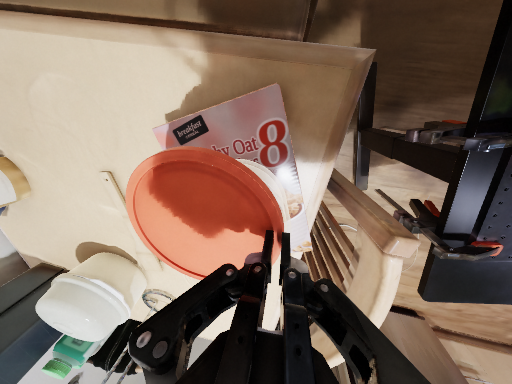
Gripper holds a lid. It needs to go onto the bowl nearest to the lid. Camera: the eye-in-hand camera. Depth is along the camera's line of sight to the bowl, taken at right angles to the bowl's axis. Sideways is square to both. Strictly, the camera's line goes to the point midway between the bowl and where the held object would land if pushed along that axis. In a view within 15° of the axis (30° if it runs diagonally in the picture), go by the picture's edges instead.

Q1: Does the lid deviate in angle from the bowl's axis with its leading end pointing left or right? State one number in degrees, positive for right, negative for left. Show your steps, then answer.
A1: Leading end at (205, 225)
10 mm back along its center line: (200, 232)
If it were straight, that would be at (200, 232)
The difference has a component of 0.1 px left
At about 1.04 px/mm, that's 0.1 / 1.04 = 0.1 mm
Its tail end leans asin(0.1 / 10) = 1° that way, so its leading end points right
Final answer: 1

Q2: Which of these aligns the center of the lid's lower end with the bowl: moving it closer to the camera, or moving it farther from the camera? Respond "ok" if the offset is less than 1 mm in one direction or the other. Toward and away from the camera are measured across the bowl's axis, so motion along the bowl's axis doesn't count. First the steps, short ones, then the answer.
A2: Leading end at (205, 225), bowl at (229, 228)
Gap along the axis ≈ 28.2 mm
Pushed straight on, it lands at (215, 210)
Its miss has a component of 9.3 px closer to the camera
Scale that way ≈ 0.64 px/mm
Offset = 9.3 / 0.64 = 14.5 mm
Final answer: farther
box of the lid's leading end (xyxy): [132, 146, 284, 277]
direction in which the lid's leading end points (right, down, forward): [0.17, -0.45, 0.88]
